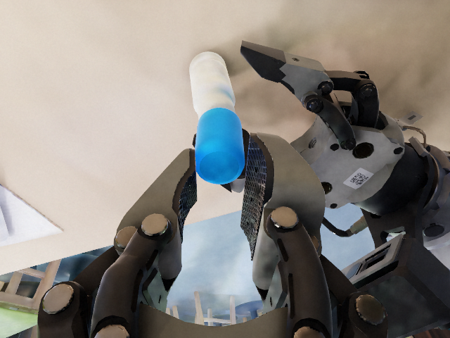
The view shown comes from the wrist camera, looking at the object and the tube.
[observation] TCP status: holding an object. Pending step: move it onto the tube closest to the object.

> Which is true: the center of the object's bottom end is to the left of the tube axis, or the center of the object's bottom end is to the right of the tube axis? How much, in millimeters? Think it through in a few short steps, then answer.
Leading end at [219, 127], tube at [218, 120]
Gap along the axis ≈ 6.0 mm
Pushed straight on, it lands at [218, 120]
Its miss has a component of 0.0 px to the right
Scale that way ≈ 1.74 px/mm
Offset = 0.0 / 1.74 = 0.0 mm
Answer: 0.0 mm

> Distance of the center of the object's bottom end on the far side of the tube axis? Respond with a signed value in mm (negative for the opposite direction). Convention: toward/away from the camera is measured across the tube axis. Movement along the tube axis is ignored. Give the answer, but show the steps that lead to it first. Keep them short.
Leading end at [219, 127], tube at [218, 120]
Gap along the axis ≈ 6.0 mm
Pushed straight on, it lands at [218, 120]
Its miss has a component of 0.3 px further from the camera
Scale that way ≈ 1.39 px/mm
Offset = 0.3 / 1.39 = 0.2 mm
Answer: 0.2

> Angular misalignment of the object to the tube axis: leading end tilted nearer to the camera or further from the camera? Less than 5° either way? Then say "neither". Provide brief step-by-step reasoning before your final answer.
Leading end at [219, 127]
30 mm back along its center line: [219, 159]
If it were straight, that would be at [227, 166]
The difference has a component of 7.2 px nearer to the camera
At about 1.42 px/mm, that's 7.2 / 1.42 = 5.1 mm
Its tail end leans asin(5.1 / 30) = 10° that way, so its leading end points further from the camera
Answer: further

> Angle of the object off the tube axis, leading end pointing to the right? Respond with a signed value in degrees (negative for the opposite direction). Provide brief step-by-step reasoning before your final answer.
Leading end at [219, 127]
30 mm back along its center line: [219, 159]
If it were straight, that would be at [227, 166]
The difference has a component of 6.5 px to the left
At about 2.08 px/mm, that's 6.5 / 2.08 = 3.1 mm
Its tail end leans asin(3.1 / 30) = 6° that way, so its leading end points to the right
Answer: 6

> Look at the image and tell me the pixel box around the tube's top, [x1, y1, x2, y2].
[199, 104, 236, 135]

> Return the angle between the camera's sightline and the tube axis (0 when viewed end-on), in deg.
38

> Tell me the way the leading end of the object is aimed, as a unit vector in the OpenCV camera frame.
[-0.01, -0.63, 0.78]

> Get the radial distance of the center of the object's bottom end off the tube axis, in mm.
0.2
